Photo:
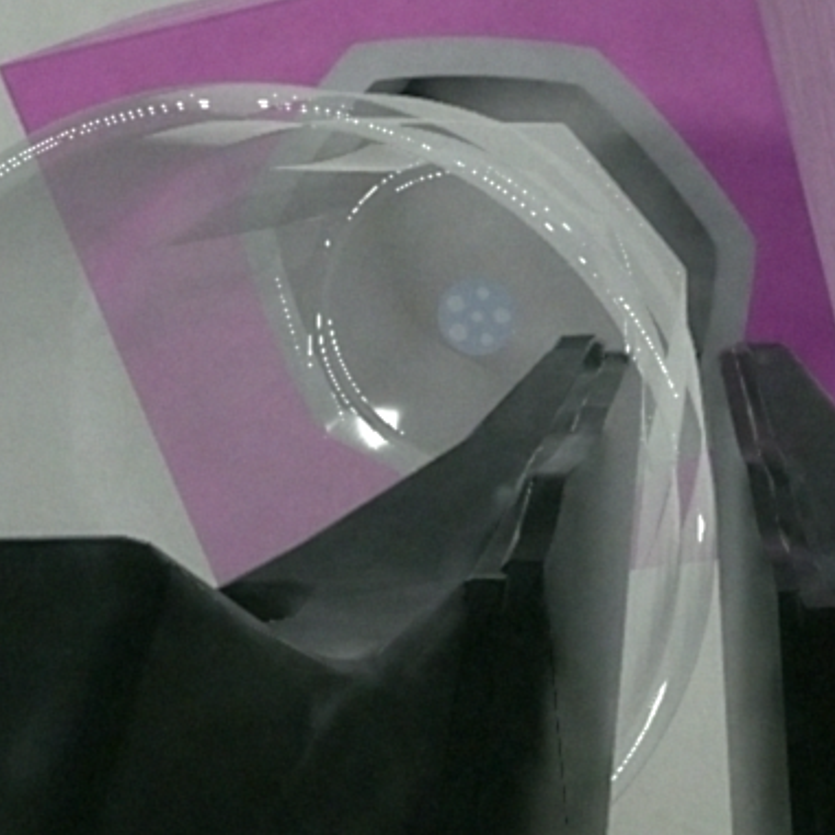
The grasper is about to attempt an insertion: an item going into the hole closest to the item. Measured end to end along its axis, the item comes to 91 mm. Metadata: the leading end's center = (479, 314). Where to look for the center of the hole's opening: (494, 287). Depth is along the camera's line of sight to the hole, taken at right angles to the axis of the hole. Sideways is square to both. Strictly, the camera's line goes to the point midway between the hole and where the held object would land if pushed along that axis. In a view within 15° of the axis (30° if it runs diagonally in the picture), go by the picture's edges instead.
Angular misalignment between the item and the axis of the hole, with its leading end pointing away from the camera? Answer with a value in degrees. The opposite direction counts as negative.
+13
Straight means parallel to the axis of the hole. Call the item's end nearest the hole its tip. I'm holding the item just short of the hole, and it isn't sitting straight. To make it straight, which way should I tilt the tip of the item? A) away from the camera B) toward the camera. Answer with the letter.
B
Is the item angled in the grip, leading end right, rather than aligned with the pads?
yes
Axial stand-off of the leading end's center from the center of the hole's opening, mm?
8.9 mm
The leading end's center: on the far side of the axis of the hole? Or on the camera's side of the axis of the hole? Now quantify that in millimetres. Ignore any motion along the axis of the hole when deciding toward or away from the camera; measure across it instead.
far side, 0.4 mm
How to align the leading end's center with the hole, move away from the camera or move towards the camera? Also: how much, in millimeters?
towards, 0.4 mm
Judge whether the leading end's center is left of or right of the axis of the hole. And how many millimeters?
right, 0.9 mm
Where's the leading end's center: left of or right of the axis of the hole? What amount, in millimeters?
right, 0.9 mm
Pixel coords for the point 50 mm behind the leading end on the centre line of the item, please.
(387, 408)
